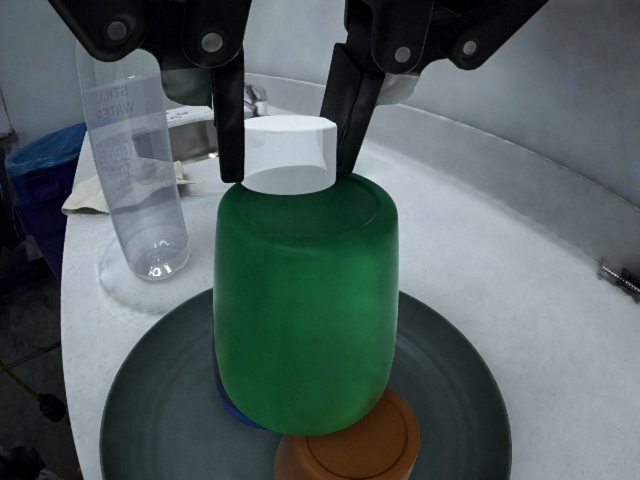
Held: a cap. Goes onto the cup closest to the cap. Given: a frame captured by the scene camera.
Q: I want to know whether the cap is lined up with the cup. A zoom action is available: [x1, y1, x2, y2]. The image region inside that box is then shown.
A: [110, 30, 460, 380]
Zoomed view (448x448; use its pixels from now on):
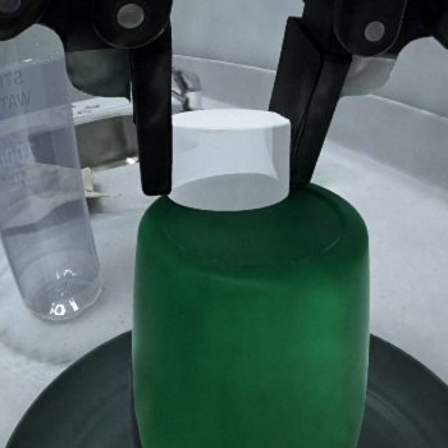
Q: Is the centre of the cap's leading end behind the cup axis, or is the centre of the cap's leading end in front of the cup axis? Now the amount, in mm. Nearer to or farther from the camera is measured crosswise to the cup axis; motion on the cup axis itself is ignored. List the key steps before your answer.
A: Lower end at (228,188), cup at (253,216)
Gap along the axis ≈ 1.7 mm
Pushed straight on, it lands at (228,194)
Its miss has a component of 21.2 px away from the viewer
Scale that way ≈ 1.89 px/mm
Offset = 21.2 / 1.89 = 11.2 mm
Answer: behind, 11.2 mm
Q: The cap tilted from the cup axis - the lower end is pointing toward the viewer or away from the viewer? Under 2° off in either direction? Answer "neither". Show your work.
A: If it were straight, the cap would be seen about 66° from end-on
It's seen about 71° from end-on
Its tail end leans 71 - 66 = 5° away from the viewer, so its lower end points toward the viewer
Answer: toward
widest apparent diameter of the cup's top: 231 px
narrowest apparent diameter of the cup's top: 114 px
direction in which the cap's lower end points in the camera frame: [-0.04, 0.87, 0.50]
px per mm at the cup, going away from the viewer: 2.1
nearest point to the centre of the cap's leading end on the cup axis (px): (253,209)
